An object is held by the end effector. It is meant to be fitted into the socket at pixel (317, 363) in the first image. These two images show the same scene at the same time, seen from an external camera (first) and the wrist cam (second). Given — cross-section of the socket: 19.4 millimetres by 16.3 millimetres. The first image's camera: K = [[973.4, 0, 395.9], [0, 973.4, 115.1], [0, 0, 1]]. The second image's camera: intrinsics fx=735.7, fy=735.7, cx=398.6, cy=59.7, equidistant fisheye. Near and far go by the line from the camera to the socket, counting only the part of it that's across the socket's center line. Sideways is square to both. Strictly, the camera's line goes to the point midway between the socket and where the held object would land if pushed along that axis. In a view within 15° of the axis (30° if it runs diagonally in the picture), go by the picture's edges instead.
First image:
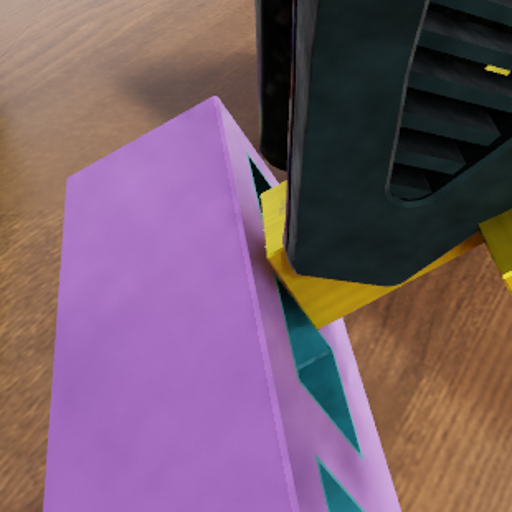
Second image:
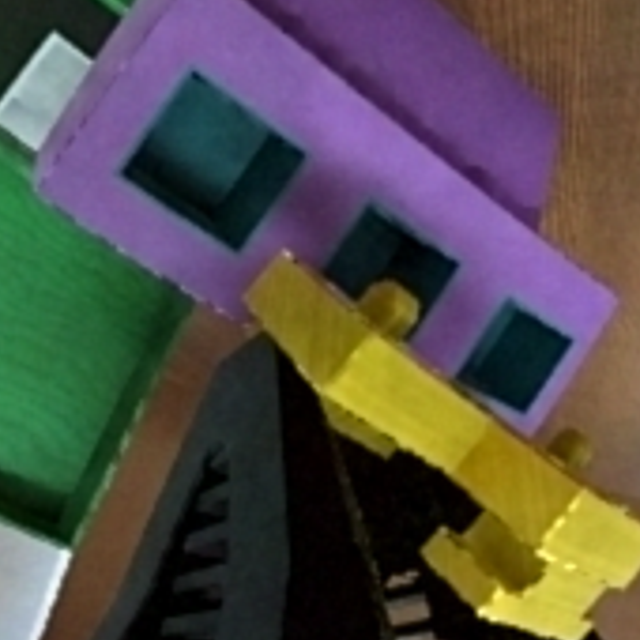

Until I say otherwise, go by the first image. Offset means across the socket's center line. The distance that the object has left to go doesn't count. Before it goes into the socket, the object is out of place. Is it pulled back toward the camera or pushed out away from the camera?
Pulled back
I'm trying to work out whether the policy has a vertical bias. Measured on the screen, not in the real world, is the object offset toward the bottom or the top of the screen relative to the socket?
Top
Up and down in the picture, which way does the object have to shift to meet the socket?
Down
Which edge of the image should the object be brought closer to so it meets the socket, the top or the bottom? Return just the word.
bottom
